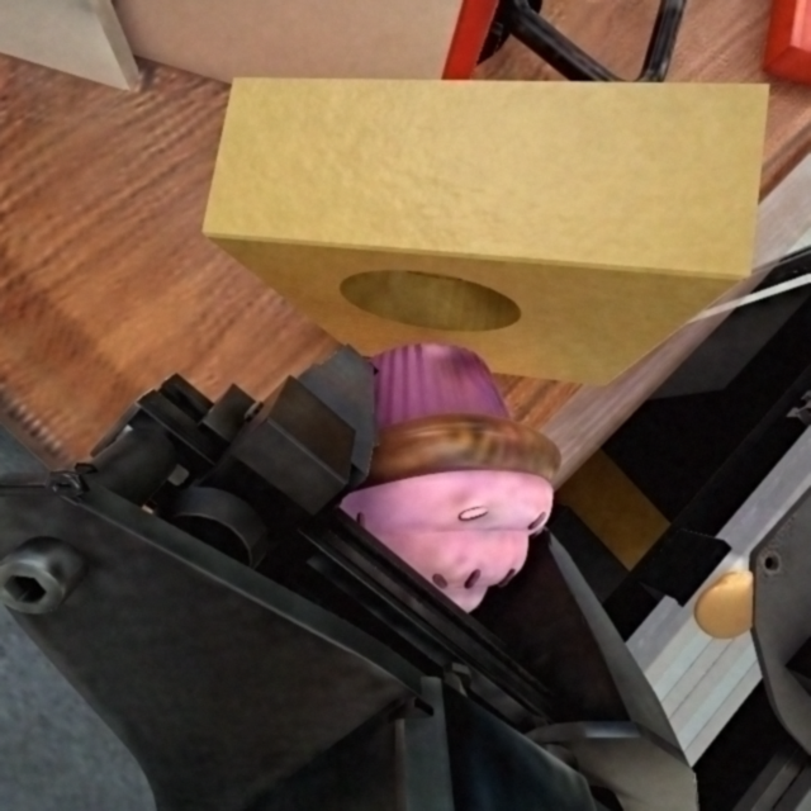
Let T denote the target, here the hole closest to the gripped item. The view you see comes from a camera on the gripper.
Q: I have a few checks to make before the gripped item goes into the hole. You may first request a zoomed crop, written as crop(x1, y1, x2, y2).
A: crop(200, 250, 640, 690)
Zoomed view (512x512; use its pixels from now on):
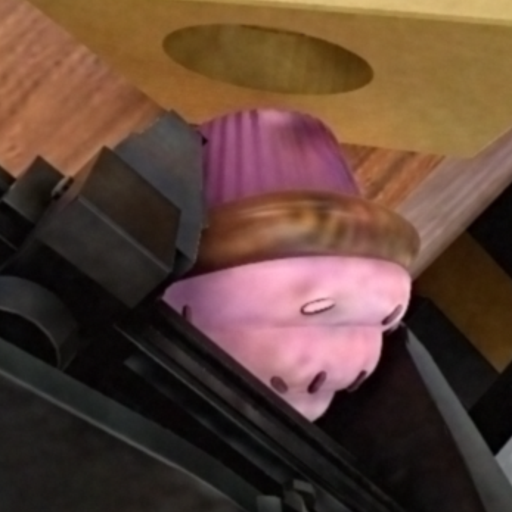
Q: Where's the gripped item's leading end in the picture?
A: (255,142)
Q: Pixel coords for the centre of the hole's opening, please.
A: (266,65)
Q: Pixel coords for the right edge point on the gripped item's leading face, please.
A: (332,138)
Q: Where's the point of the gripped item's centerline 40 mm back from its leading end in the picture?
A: (275,350)
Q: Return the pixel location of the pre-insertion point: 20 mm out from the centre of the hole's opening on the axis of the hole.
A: (250,168)
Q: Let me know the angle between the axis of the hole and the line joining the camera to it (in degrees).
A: 73°
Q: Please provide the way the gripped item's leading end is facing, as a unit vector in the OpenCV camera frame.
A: [-0.08, -0.93, 0.37]
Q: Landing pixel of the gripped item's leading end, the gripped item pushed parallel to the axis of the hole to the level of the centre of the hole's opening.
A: (266,74)
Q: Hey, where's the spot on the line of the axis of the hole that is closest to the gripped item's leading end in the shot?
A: (255,136)
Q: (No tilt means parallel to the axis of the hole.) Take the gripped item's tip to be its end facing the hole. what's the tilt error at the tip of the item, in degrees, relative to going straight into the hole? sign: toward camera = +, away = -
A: -17°
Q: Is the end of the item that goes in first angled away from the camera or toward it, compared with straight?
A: away
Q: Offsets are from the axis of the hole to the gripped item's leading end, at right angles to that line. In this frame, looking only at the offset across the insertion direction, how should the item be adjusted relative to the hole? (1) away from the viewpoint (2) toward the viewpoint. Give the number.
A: 2
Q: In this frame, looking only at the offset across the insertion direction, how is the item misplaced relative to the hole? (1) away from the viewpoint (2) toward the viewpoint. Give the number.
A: 1
